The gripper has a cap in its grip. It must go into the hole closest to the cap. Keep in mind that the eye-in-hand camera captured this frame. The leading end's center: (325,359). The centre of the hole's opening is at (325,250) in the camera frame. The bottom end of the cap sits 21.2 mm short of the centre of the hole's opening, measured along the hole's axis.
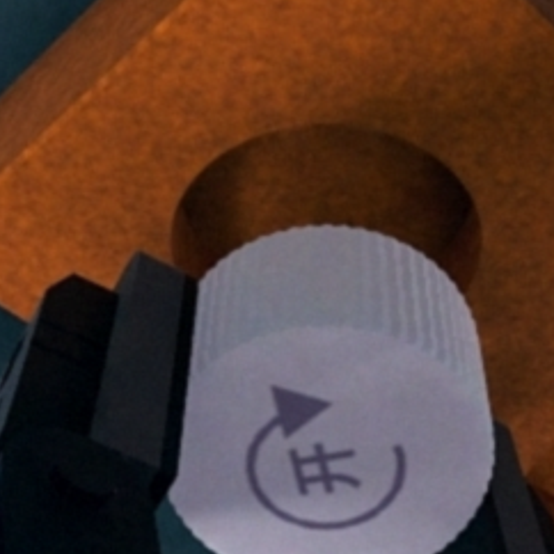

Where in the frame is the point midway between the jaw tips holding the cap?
(281,435)
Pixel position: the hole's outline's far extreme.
(325,356)
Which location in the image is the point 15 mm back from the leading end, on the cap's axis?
(325,445)
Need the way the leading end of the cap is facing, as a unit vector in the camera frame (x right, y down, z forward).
[0.02, -0.55, 0.83]
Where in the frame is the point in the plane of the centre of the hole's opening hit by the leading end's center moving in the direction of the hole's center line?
(326,224)
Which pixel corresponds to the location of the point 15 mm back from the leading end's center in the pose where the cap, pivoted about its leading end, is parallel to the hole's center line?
(324,473)
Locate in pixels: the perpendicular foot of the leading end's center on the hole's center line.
(325,385)
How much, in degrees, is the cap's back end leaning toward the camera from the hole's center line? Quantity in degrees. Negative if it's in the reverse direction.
14.2
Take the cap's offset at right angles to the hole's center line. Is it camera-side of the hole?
Yes.
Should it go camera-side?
No.
